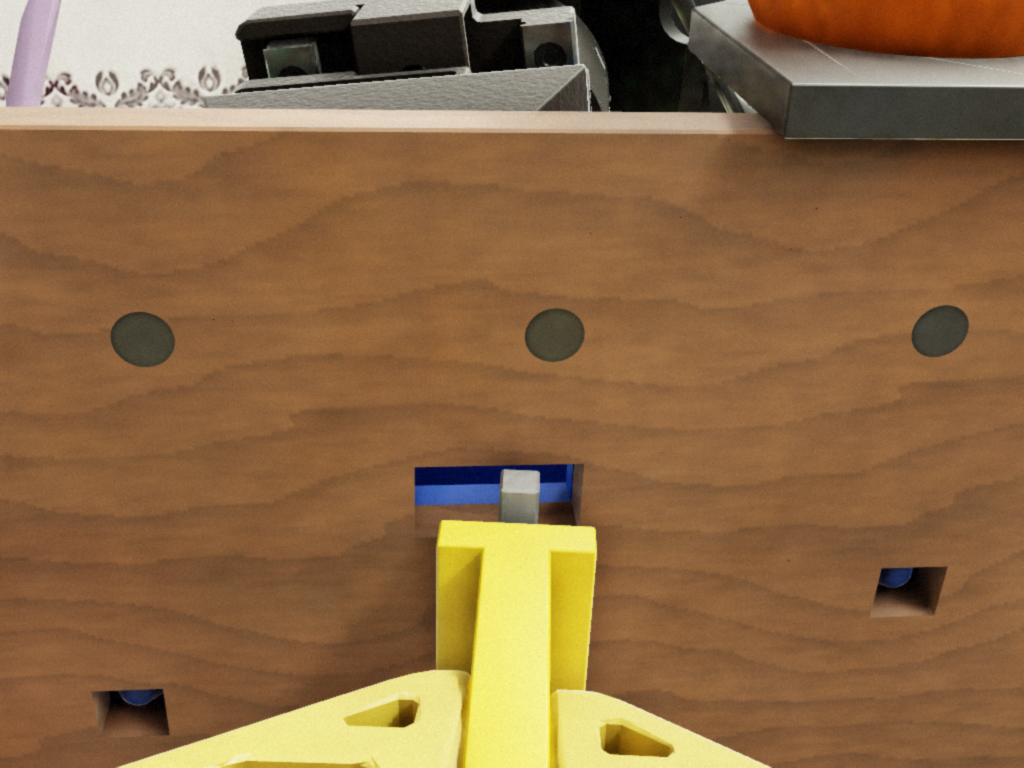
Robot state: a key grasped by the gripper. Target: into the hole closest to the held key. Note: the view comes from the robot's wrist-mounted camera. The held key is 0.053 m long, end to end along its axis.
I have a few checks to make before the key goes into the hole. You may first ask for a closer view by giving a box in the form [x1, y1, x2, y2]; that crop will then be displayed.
[270, 318, 720, 768]
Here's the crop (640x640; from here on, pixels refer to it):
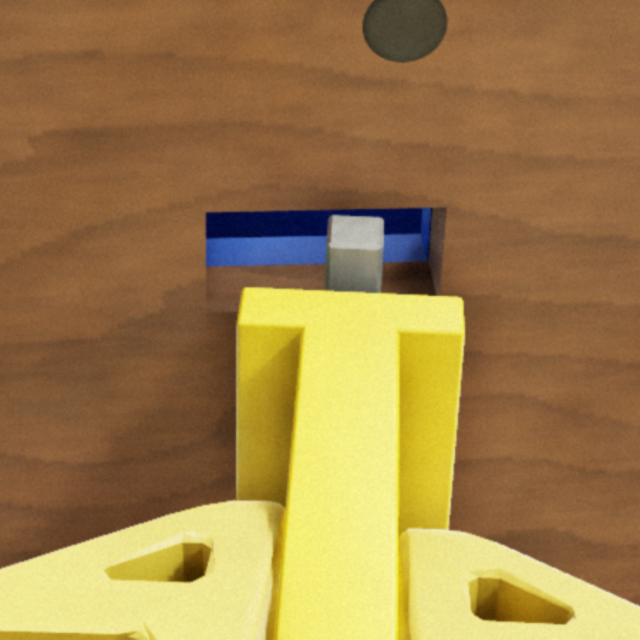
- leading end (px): (352, 304)
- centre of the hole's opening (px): (325, 259)
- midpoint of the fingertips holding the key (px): (338, 605)
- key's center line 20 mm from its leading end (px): (343, 490)
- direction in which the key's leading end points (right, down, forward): [0.03, -0.49, 0.87]
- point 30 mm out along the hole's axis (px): (366, 549)
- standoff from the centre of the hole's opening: 3.6 mm

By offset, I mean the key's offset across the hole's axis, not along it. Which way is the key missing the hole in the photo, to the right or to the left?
It's missing it to the right.

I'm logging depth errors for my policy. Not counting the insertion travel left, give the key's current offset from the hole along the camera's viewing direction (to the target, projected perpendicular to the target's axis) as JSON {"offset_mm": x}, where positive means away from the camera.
{"offset_mm": 1.8}

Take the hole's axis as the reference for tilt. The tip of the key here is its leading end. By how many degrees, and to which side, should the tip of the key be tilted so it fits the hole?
7° to the left

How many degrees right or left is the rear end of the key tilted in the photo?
7° left.

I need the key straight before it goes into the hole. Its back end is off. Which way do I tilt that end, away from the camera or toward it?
Away from the camera.

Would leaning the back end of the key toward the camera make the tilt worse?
Yes
